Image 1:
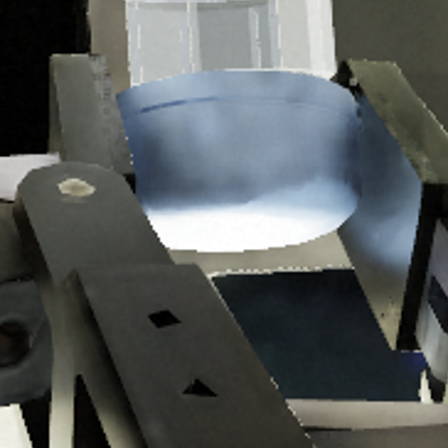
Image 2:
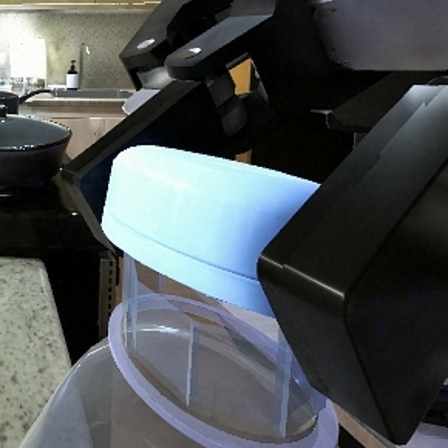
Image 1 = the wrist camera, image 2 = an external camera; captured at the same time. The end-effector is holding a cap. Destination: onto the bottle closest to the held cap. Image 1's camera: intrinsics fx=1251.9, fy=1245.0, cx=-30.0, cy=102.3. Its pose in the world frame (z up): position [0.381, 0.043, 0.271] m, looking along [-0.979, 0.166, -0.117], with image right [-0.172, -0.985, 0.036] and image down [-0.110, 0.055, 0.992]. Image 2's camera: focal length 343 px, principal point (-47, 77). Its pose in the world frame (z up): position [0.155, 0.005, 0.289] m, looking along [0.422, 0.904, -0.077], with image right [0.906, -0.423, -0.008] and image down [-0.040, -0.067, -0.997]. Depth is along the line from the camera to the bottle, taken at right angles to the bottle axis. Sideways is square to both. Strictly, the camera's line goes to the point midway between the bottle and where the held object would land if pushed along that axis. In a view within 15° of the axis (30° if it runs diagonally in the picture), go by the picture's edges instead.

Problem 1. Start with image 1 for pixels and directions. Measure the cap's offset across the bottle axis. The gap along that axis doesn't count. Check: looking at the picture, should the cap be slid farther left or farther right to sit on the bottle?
Farther right
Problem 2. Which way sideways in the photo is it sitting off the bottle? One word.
left
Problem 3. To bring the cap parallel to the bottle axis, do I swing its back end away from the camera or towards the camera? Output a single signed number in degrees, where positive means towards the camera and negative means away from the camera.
-12
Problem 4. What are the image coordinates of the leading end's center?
(224, 109)
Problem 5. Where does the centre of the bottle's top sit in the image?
(229, 84)
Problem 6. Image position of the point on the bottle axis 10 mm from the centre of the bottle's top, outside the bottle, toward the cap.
(234, 161)
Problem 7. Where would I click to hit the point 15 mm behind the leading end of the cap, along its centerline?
(229, 221)
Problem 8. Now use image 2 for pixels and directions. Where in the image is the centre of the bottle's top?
(211, 280)
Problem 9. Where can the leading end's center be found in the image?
(205, 259)
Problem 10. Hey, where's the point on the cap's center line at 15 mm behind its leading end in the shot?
(219, 170)
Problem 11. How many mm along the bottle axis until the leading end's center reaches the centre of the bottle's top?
3 mm
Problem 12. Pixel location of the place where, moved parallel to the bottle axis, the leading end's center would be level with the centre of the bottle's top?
(204, 277)
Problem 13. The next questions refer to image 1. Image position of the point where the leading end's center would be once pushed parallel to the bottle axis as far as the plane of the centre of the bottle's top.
(222, 85)
